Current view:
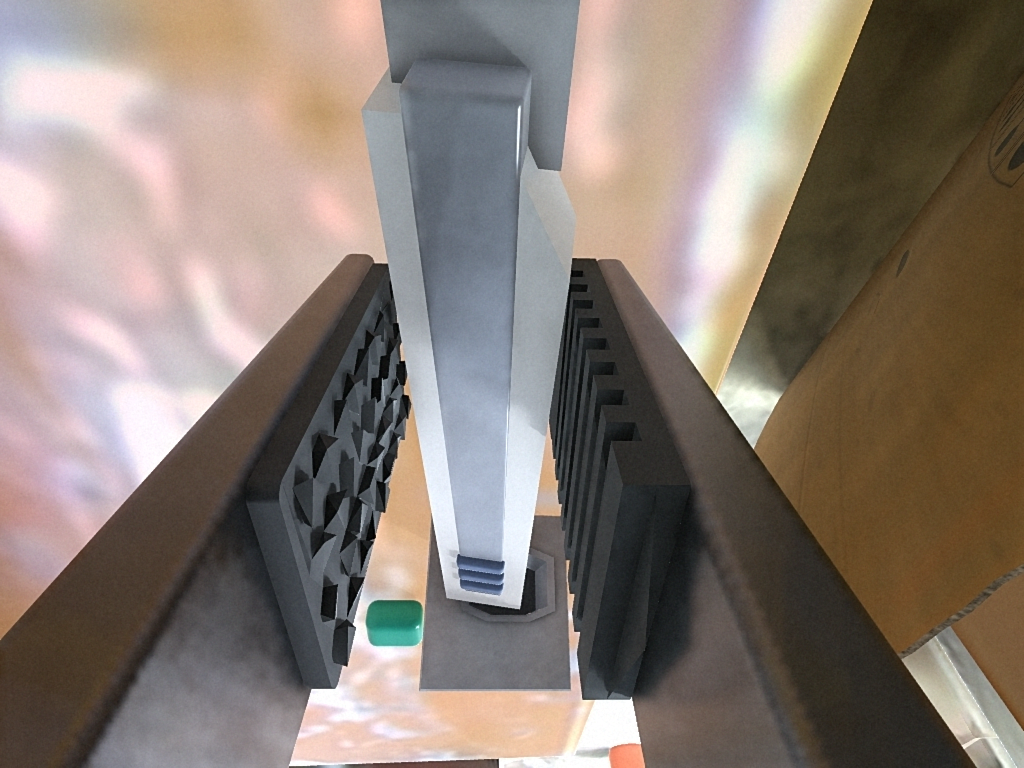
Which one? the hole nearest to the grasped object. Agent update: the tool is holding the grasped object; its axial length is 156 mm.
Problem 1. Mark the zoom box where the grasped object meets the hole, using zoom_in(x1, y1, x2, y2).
zoom_in(360, 450, 580, 670)
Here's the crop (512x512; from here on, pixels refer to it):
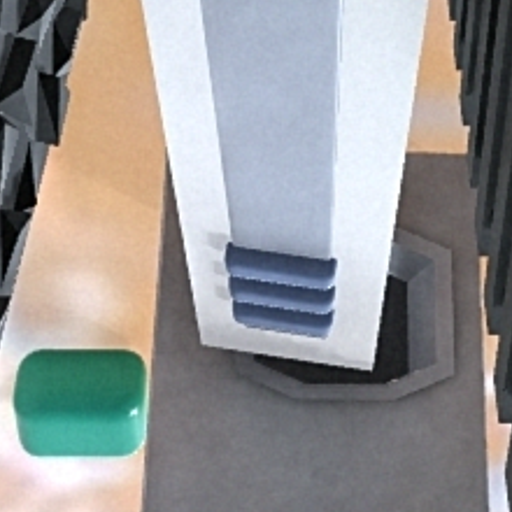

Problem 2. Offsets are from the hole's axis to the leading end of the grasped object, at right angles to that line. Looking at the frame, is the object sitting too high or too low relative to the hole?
Too low

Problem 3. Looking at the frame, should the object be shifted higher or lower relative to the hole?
Higher

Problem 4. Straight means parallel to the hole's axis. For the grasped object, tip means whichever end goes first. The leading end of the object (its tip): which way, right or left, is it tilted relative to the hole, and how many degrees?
Right, 4°

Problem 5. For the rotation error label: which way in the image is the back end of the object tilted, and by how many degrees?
Left, 4°

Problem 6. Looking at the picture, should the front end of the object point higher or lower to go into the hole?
higher

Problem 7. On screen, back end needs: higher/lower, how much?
Lower, 12°
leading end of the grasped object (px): [294, 311]
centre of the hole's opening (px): [346, 309]
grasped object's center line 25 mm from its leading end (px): [292, 230]
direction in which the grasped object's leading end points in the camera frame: [-0.03, 0.61, 0.79]

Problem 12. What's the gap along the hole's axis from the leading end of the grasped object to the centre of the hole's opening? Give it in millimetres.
Can't tell exactly when looking along the axis: about 0 to 16 mm. A side view would help.
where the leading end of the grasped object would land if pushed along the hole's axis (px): [292, 315]
